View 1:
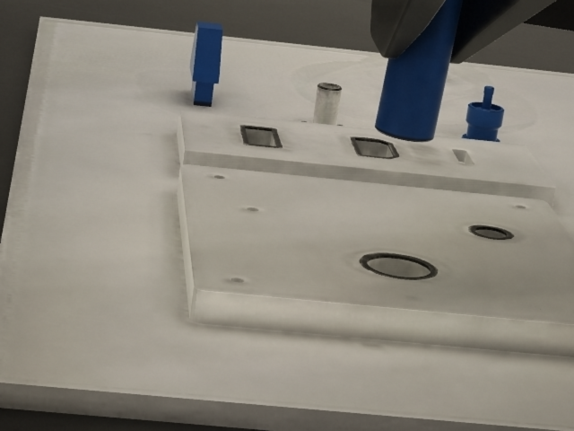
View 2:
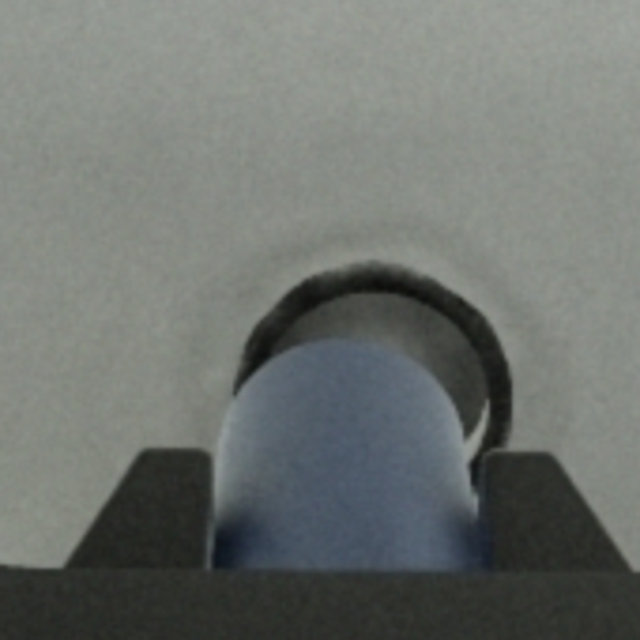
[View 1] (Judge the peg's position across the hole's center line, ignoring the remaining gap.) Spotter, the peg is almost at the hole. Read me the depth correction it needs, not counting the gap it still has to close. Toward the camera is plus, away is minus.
+4.7 mm
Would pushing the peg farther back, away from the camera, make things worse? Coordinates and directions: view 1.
Yes
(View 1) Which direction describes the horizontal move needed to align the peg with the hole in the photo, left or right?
Right
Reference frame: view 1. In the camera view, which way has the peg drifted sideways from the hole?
To the left
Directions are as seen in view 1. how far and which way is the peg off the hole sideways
3.8 mm left
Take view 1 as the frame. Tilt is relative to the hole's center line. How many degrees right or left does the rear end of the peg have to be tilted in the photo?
3° left.
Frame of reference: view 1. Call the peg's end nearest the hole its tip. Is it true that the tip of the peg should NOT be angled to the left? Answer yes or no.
yes
